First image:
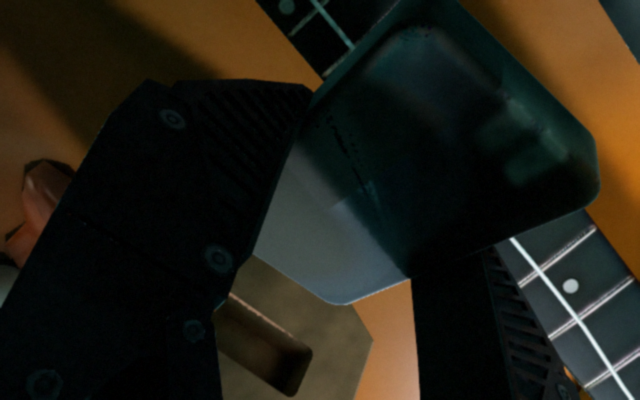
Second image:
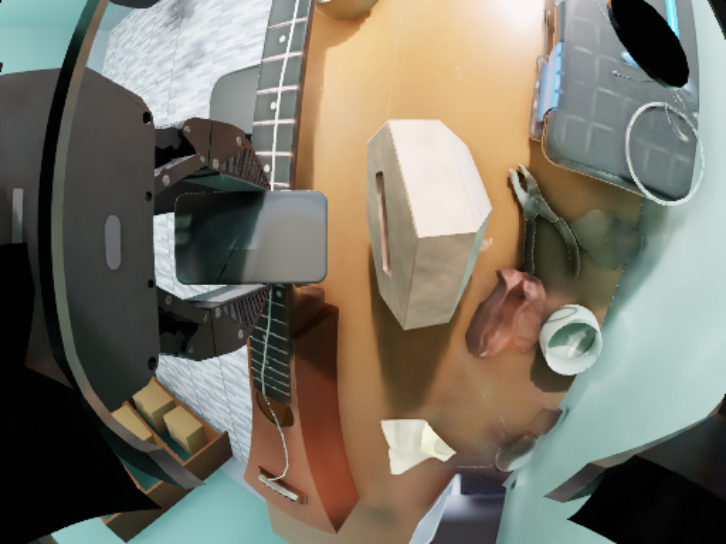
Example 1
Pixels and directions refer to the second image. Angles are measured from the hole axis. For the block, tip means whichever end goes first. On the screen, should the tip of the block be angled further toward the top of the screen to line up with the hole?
Yes
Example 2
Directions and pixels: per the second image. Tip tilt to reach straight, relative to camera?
4° toward the camera.
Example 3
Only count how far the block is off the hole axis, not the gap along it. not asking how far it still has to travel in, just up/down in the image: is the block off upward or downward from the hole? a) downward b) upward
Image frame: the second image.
a
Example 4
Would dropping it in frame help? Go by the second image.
No
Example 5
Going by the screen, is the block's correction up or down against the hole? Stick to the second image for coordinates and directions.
The correction is up on the screen.
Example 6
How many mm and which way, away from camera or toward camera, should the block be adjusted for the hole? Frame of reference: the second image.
18.8 mm toward the camera.
